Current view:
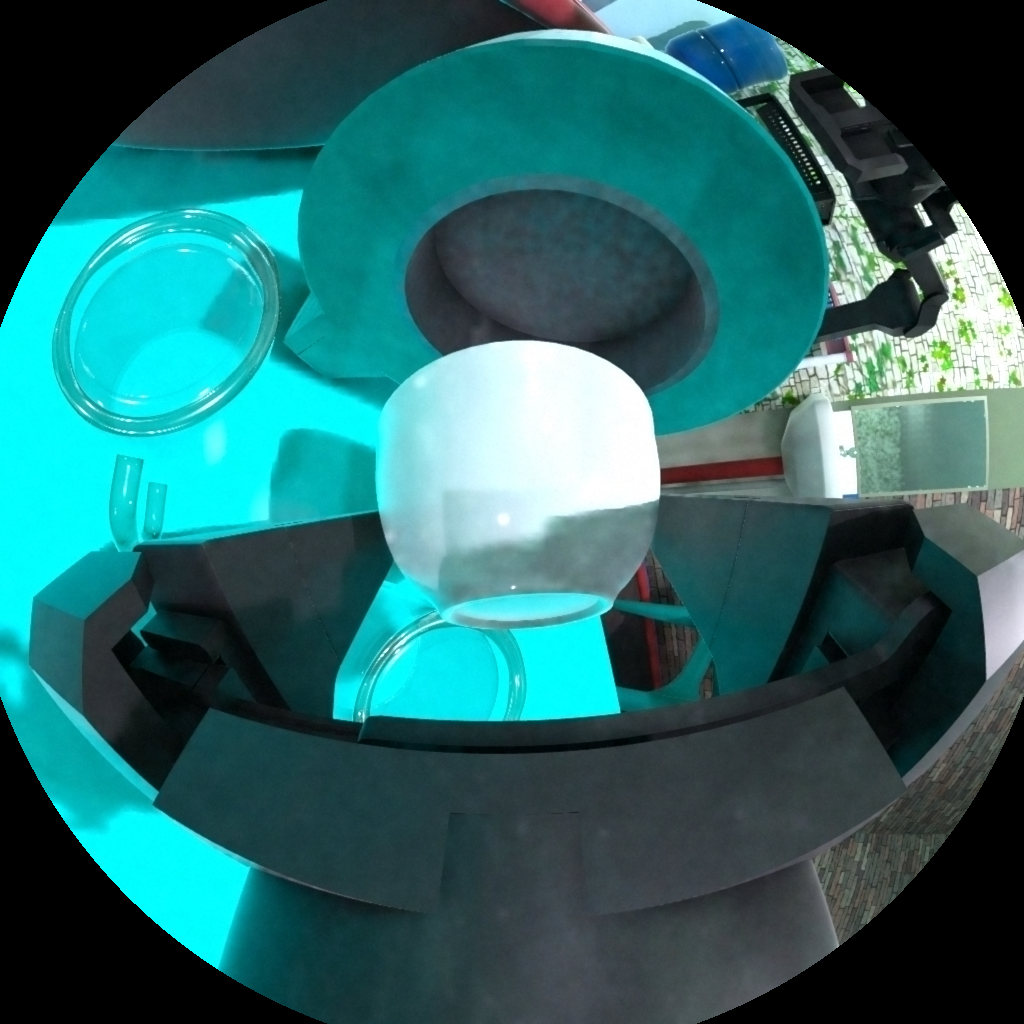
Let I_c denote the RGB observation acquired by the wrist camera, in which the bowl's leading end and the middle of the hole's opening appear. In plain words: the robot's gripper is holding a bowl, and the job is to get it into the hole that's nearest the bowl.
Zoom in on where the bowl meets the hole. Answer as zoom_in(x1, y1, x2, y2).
zoom_in(270, 40, 890, 660)
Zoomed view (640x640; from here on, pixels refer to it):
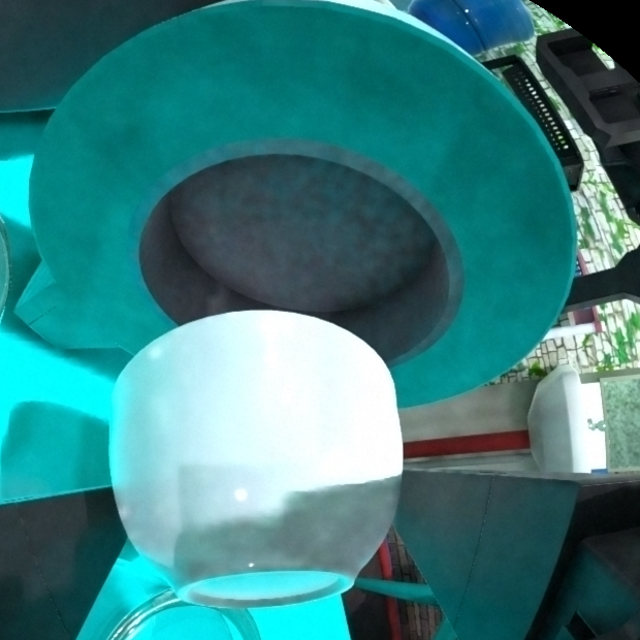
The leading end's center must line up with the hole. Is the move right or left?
Right
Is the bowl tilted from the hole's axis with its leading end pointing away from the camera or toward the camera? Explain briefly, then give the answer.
If it were straight, the bowl would be seen about 67° from end-on
It's seen about 53° from end-on
Its tail end leans 67 - 53 = 14° toward the camera, so its leading end points away from the camera
So: Away
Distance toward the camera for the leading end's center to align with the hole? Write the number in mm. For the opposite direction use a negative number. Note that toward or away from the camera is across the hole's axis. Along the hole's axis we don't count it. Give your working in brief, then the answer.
Leading end at (253, 424), hole at (290, 291)
Gap along the axis ≈ 30.9 mm
Pushed straight in, it lands at (270, 338)
Its miss has a component of 50.0 px away from the camera
Scale that way ≈ 2.05 px/mm
Offset = 50.0 / 2.05 = 24.4 mm
So: 24.4
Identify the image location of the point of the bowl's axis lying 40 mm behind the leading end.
(262, 557)
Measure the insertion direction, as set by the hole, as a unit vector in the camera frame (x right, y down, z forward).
[0.18, -0.96, 0.23]
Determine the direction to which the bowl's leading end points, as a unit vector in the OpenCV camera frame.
[-0.05, -0.89, 0.46]
